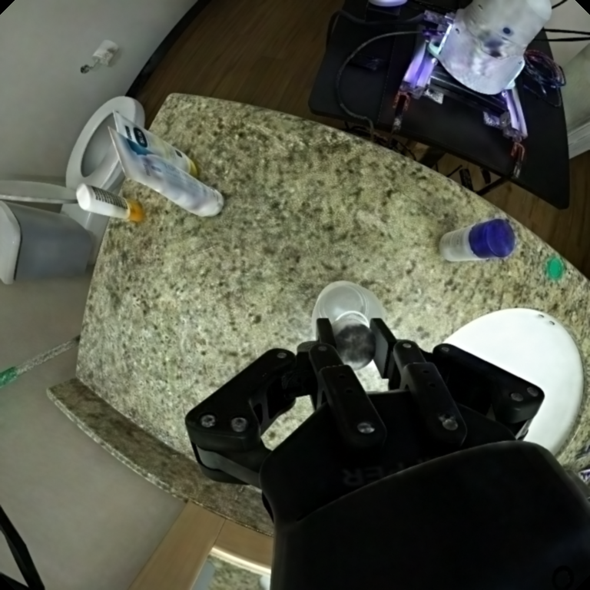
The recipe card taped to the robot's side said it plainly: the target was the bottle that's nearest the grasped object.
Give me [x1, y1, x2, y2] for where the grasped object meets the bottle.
[300, 290, 400, 390]
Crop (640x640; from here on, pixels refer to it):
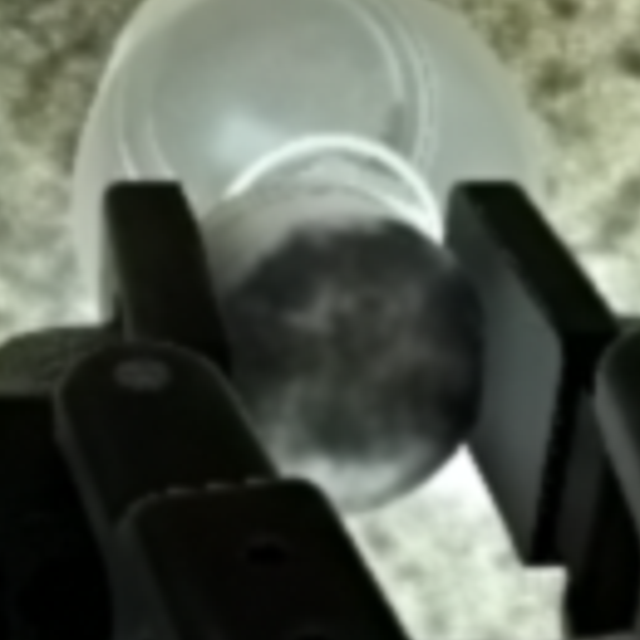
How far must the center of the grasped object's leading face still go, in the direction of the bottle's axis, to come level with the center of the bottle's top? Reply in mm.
Unclear from nearly end-on: roughly 0 to 16 mm. A look from the side would help.
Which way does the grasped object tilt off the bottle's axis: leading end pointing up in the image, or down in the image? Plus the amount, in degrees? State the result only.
1° up
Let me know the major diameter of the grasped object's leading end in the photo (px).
287
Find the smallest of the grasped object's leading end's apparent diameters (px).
270
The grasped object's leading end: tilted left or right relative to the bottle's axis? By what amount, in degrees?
7° left
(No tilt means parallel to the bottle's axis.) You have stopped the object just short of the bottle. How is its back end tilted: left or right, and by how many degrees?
Right, 7°
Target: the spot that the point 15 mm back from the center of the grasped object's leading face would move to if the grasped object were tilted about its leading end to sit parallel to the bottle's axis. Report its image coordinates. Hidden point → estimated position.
(309, 352)
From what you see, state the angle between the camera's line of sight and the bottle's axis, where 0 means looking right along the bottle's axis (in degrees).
13
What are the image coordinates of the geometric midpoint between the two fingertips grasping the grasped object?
(308, 267)
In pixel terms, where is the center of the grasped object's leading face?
(299, 316)
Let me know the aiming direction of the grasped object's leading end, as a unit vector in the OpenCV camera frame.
[0.01, -0.08, 1.00]
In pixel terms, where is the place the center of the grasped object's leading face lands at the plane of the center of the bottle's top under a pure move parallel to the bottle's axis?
(293, 292)
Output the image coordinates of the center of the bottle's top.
(344, 288)
